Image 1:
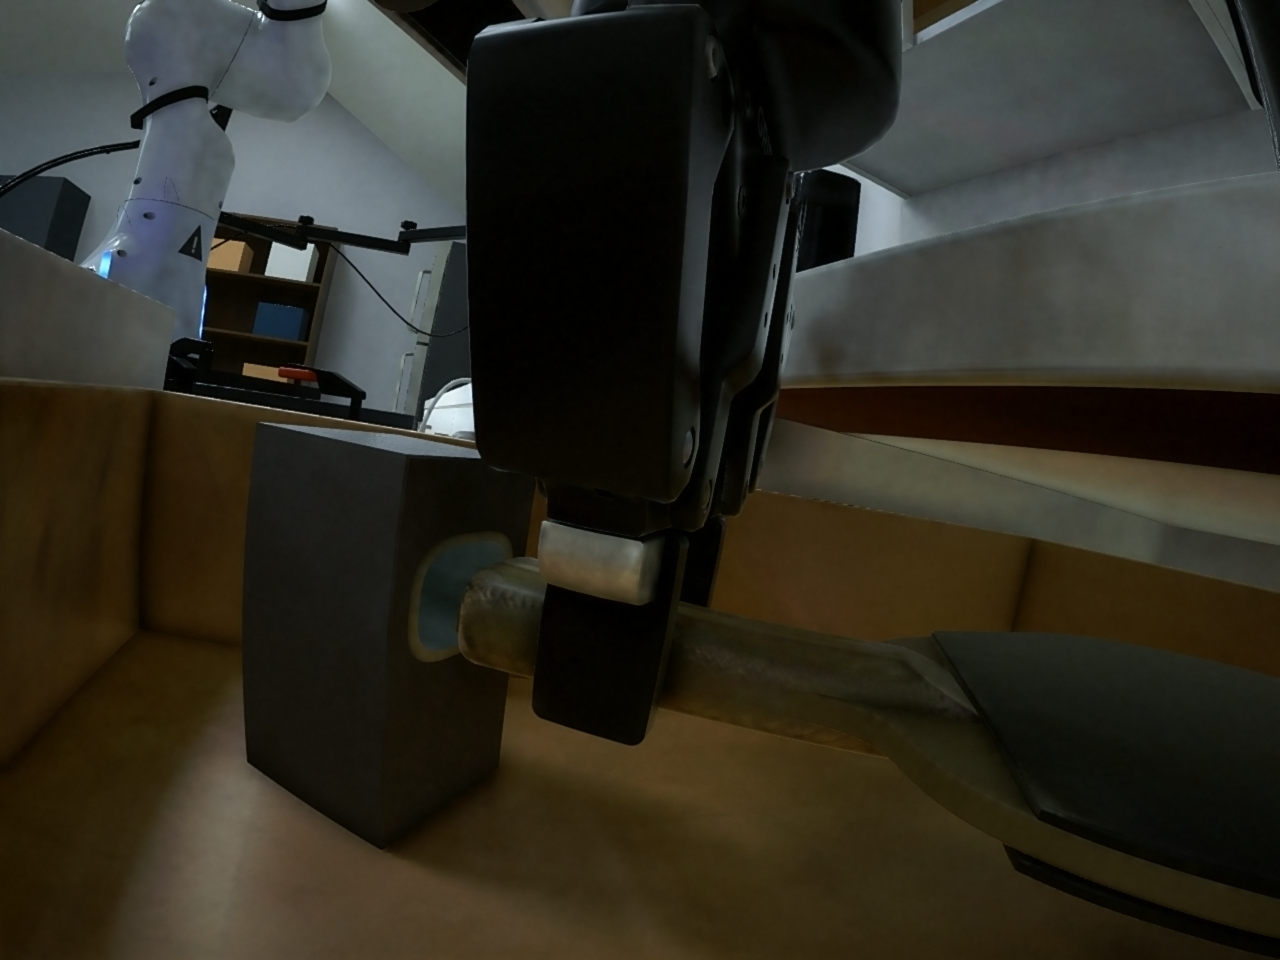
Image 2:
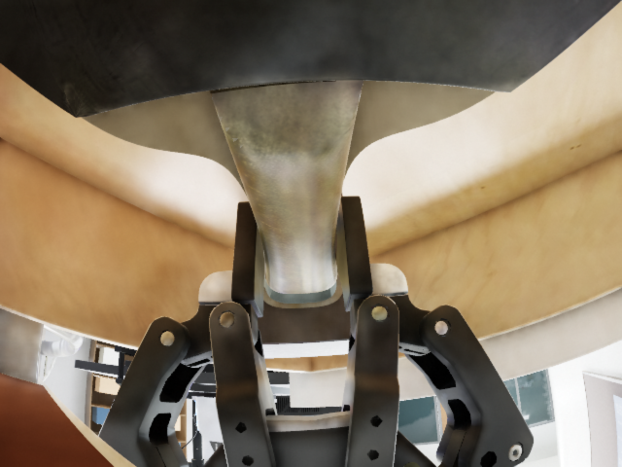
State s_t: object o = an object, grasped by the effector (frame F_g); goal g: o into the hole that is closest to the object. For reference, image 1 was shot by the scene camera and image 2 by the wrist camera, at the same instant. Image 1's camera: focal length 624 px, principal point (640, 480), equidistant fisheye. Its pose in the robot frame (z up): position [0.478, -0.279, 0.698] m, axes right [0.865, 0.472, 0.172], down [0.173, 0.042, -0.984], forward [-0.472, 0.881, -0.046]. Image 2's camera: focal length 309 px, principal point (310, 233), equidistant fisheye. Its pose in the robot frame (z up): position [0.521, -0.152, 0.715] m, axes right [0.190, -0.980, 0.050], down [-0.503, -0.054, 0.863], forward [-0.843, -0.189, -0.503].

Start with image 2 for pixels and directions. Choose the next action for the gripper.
It's lined up and straight, so guide it straight in.
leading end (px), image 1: (495, 604)
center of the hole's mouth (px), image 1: (466, 594)
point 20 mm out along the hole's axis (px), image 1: (543, 617)
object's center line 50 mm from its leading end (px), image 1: (715, 663)
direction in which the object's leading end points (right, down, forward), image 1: [-0.94, -0.17, 0.30]
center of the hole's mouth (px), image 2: (300, 279)
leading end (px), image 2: (300, 272)
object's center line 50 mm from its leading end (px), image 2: (296, 211)
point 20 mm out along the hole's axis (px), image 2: (299, 261)
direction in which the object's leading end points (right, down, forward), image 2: [-0.01, 0.50, 0.87]
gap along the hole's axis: 8.0 mm
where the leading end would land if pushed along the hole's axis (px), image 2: (300, 278)
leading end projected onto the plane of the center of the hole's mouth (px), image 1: (466, 595)
